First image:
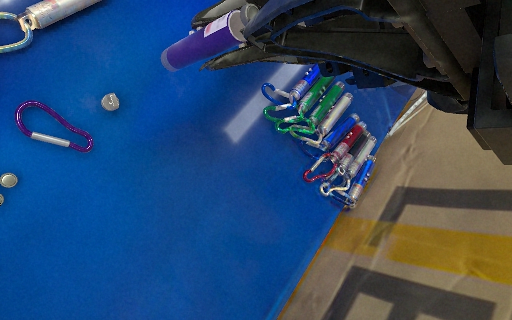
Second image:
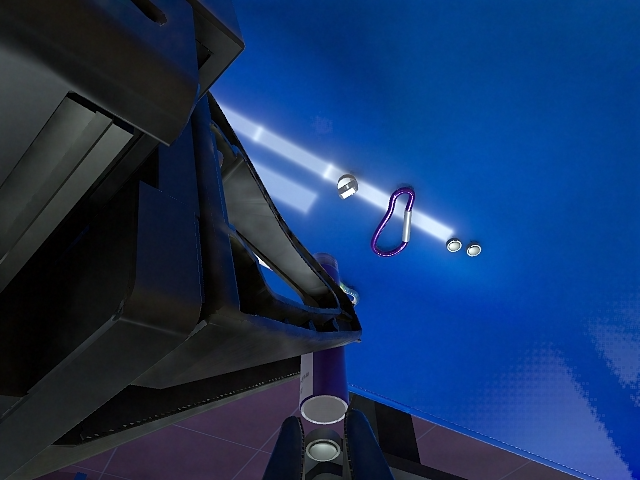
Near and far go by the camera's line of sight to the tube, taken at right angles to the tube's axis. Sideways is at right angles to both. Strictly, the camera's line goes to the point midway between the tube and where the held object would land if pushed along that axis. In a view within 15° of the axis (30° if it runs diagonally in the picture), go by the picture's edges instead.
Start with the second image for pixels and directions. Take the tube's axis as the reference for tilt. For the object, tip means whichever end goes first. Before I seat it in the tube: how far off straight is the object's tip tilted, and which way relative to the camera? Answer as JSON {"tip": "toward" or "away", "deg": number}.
{"tip": "away", "deg": 6}

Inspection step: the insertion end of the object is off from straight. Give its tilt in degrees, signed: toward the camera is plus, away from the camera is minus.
-6°

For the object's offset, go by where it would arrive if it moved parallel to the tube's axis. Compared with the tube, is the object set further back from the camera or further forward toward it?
Further back

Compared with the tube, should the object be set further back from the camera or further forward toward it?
Further forward
